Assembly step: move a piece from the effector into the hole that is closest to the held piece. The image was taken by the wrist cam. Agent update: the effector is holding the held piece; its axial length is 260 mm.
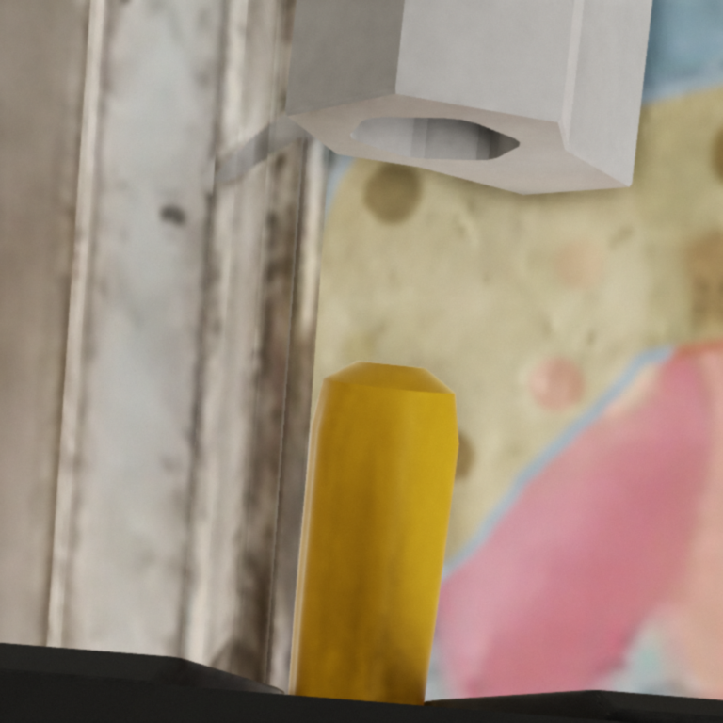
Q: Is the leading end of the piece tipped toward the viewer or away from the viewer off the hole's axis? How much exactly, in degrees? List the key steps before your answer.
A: If it were straight, the piece would be seen about 91° from end-on
It's seen about 91° from end-on
Its back end leans 91 - 91 = 0°
=> 0 degrees
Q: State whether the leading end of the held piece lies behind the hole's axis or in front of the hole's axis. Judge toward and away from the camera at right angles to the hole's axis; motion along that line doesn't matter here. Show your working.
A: Leading end at (391, 364), hole at (433, 140)
Gap along the axis ≈ 31.5 mm
Pushed straight in, it lands at (415, 145)
Its miss has a component of 6.4 px away from the viewer
Scale that way ≈ 1.75 px/mm
Offset = 6.4 / 1.75 = 3.7 mm
=> Behind
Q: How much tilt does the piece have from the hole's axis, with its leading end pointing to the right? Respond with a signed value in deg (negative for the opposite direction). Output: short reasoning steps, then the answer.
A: Leading end at (391, 364)
30 mm back along its center line: (368, 571)
If it were straight, that would be at (369, 571)
The difference has a component of 0.7 px to the left
At about 6.95 px/mm, that's 0.7 / 6.95 = 0.1 mm
Its back end leans asin(0.1 / 30) = 0° that way
=> 0
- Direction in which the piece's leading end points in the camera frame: [0.11, -0.99, -0.02]
